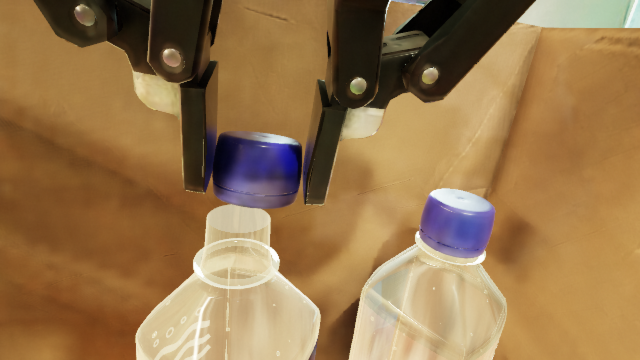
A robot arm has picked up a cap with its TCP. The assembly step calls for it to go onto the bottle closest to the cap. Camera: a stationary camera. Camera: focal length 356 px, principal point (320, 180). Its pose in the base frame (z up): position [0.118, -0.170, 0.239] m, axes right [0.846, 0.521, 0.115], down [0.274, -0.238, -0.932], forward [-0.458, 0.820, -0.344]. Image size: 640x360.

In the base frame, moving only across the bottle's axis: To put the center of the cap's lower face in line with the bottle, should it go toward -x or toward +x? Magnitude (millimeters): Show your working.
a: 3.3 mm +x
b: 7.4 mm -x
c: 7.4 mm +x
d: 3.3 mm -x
Move to the right ≈ -5.5 mm, along [0.75, 0.66, 0.00]
Move away from the viewer ≈ -1.2 mm, along [-0.66, 0.75, 0.00]
x: -5.5 × 0.75 + -1.2 × -0.66 = -3.3 mm
=> d

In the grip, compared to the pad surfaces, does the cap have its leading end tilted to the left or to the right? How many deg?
right, 1°

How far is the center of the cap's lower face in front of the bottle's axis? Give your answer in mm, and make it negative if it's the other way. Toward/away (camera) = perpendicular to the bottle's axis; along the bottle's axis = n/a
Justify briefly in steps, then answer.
Leading end at (255, 196), bottle at (239, 217)
Gap along the axis ≈ 8.1 mm
Pushed straight on, it lands at (254, 216)
Its miss has a component of 1.5 px away from the viewer
Scale that way ≈ 1.24 px/mm
Offset = 1.5 / 1.24 = 1.2 mm
=> -1.2

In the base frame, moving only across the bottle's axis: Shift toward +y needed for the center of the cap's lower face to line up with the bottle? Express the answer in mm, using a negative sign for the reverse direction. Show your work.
Move to the right ≈ -5.5 mm, along [0.75, 0.66, 0.00]
Move away from the viewer ≈ -1.2 mm, along [-0.66, 0.75, 0.00]
y: -5.5 × 0.66 + -1.2 × 0.75 = -4.5 mm
=> -4.5

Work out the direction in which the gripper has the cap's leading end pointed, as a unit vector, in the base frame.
[0.05, -0.13, -0.99]

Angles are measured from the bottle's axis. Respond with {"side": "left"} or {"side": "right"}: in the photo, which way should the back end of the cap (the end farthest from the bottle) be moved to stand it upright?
{"side": "left"}

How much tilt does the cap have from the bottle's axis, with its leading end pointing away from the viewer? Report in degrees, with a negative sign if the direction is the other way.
-7

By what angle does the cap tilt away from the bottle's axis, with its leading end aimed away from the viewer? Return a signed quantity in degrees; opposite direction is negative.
-7

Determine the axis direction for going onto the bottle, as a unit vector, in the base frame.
[0.00, 0.00, -1.00]

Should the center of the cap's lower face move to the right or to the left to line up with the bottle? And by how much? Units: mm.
left, 5.5 mm

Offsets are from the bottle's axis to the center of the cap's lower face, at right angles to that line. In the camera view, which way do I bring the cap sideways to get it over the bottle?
To the left

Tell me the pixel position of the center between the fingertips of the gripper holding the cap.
(255, 185)

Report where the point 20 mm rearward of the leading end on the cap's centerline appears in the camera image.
(261, 141)

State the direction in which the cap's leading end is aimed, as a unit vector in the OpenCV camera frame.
[-0.14, 0.97, 0.21]

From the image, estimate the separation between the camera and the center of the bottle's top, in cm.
13.4 cm

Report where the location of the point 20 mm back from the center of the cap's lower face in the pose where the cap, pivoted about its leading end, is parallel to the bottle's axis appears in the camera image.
(258, 142)

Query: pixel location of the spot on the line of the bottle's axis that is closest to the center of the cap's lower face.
(239, 196)
